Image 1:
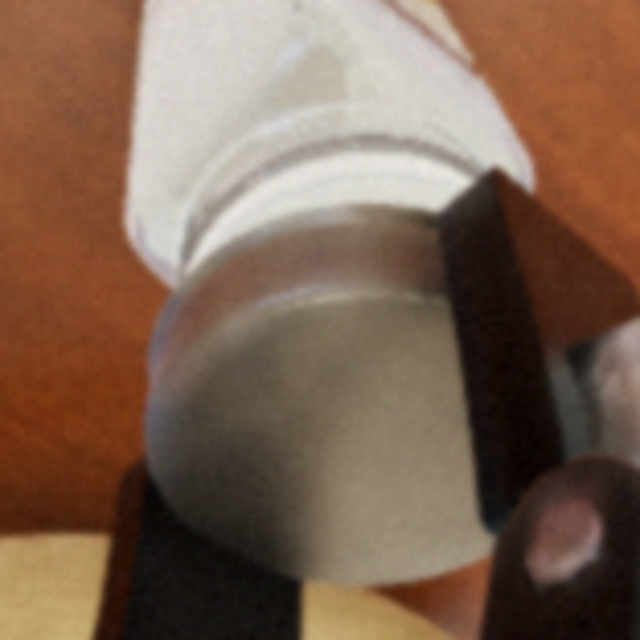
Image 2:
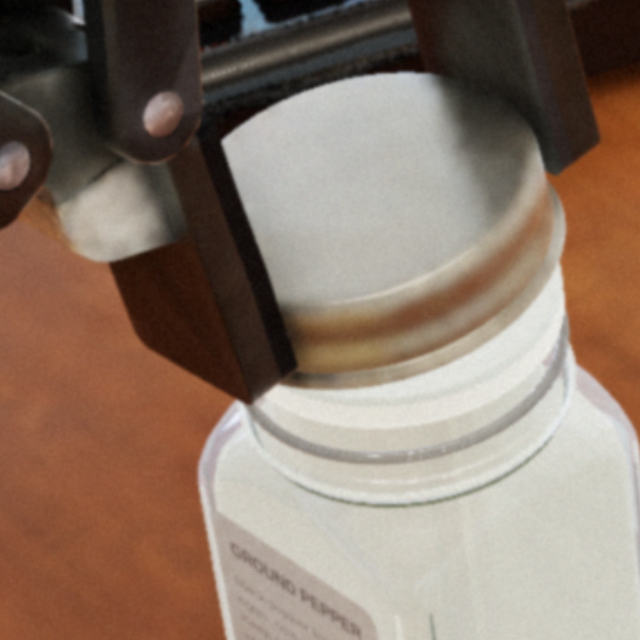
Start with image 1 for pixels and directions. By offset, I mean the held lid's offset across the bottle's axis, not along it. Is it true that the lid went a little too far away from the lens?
Yes

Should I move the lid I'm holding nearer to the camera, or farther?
I should move it nearer.

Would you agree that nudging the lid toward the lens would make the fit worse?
No

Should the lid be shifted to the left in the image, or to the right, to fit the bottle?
It should be shifted to the right.

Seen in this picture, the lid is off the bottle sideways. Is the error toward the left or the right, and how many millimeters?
Toward the left, 1 mm

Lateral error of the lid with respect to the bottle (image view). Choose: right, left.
Left

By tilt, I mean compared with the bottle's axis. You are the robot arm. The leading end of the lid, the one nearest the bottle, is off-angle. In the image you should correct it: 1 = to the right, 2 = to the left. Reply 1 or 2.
2
